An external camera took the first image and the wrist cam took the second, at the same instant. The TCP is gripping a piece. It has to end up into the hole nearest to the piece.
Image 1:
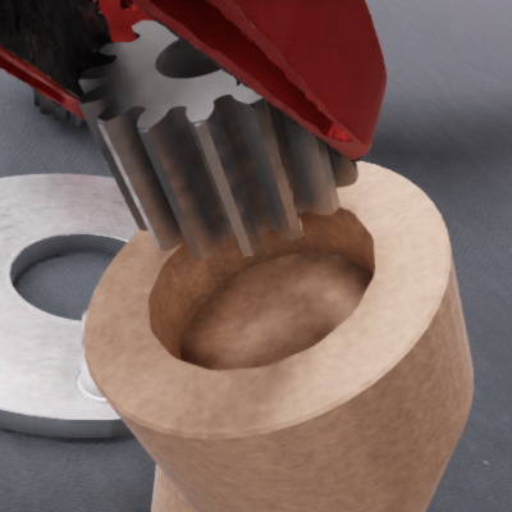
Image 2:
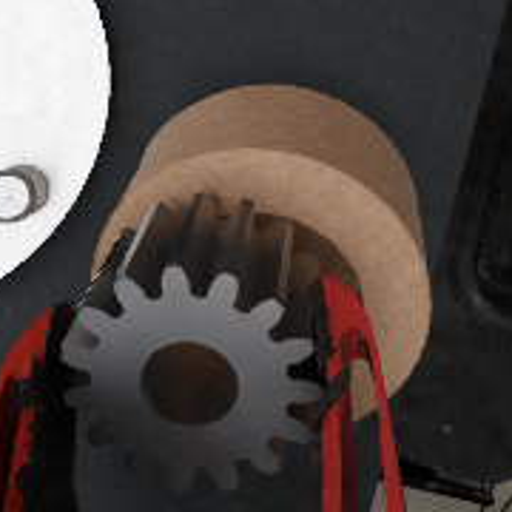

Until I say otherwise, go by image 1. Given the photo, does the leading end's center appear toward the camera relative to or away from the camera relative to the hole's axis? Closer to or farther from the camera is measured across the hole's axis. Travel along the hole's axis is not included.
Away

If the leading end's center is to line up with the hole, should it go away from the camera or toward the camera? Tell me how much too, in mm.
Toward, 11.7 mm
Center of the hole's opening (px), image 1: (259, 276)
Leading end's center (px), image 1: (246, 183)
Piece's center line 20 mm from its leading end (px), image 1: (213, 84)
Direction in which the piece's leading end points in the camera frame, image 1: [0.19, 0.64, 0.74]
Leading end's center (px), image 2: (213, 294)
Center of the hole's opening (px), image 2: (257, 305)
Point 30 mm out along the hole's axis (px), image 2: (236, 414)
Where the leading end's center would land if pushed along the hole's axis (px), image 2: (223, 259)
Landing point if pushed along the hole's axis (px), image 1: (266, 230)
